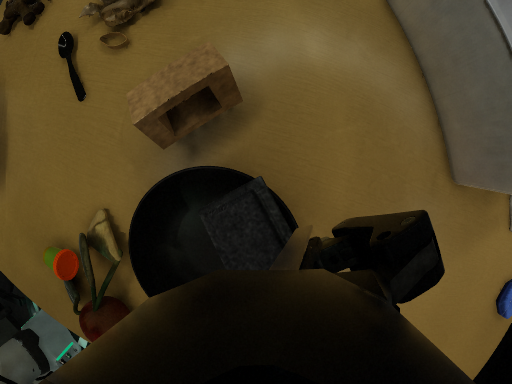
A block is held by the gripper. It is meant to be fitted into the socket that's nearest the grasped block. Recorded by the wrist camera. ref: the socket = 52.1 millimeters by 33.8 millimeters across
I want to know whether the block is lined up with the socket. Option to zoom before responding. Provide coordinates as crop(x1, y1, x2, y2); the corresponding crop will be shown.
crop(80, 30, 370, 320)
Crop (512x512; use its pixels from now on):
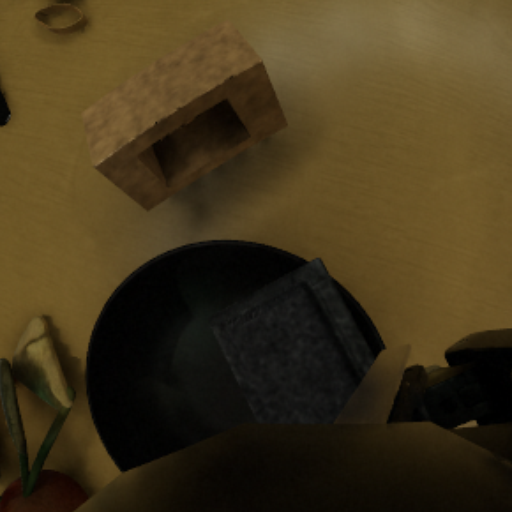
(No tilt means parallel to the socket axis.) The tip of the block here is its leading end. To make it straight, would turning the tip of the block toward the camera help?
No
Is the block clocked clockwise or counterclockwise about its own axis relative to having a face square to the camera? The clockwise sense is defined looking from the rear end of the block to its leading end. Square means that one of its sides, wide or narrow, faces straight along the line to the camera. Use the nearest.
Counterclockwise
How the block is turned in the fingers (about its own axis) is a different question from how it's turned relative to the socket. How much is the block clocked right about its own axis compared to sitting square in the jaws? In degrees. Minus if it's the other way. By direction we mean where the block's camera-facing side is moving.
1.5
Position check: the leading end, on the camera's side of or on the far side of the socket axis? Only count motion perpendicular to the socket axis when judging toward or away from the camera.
Far side
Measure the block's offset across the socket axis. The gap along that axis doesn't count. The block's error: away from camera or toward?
Away from the camera.
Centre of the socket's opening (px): x=195, y=145
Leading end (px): x=269, y=293
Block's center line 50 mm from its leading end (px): x=326, y=402
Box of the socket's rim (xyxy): [135, 96, 251, 188]
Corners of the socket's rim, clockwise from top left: x=135, y=156, x=228, y=96, x=251, y=137, x=168, y=188
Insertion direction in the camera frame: [-0.47, -0.82, 0.32]
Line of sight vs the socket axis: 46.2°
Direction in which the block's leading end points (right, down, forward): [-0.46, -0.86, 0.21]
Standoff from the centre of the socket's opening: 86.1 mm
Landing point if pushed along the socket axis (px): x=198, y=152
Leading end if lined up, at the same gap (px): x=267, y=287
